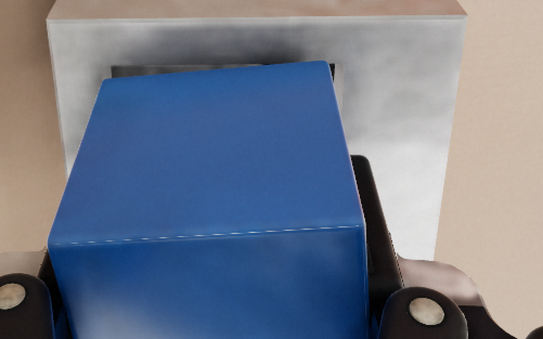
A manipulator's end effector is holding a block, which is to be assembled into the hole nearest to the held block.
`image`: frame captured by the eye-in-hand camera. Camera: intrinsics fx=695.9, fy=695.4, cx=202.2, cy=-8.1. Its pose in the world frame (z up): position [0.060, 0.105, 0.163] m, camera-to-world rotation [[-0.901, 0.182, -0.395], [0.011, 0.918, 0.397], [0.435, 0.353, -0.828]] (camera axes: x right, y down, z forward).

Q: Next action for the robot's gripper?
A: Roll the block 5.9 degrees clockwise, as seen from its rear end. Shift the block 3.3 mm away from the viewer. Then slide it straight in.

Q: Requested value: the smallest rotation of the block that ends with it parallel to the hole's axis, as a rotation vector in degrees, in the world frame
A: [1, -2, 0]

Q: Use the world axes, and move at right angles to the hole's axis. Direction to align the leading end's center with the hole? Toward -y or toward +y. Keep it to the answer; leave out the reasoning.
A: +y

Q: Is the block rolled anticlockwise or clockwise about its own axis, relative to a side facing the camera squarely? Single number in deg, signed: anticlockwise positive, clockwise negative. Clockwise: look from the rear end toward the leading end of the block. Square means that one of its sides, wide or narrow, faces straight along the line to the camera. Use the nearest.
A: 8.0

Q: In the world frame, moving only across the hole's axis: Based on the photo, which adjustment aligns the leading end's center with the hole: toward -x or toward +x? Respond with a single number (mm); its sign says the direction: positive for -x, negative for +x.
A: -0.5

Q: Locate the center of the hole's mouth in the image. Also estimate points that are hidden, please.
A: [223, 164]

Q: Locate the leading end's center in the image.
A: [225, 159]

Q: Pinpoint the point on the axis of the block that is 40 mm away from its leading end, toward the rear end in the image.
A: [221, 302]

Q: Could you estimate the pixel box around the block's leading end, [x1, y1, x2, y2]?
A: [101, 56, 339, 248]

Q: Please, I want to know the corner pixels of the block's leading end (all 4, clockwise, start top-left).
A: [101, 76], [328, 56], [339, 235], [138, 248]

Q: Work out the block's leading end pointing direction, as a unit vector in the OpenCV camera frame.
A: [0.05, -0.41, 0.91]

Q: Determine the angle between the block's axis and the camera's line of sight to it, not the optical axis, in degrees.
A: 37.6 degrees

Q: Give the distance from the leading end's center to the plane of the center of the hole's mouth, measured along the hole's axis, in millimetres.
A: 2.7 mm

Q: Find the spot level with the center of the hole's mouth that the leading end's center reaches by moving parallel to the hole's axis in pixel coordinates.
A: [225, 152]

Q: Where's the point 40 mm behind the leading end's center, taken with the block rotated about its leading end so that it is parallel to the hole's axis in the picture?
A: [227, 300]

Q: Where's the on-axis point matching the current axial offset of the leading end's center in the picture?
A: [223, 171]

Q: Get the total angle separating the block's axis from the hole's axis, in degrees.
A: 1.7 degrees
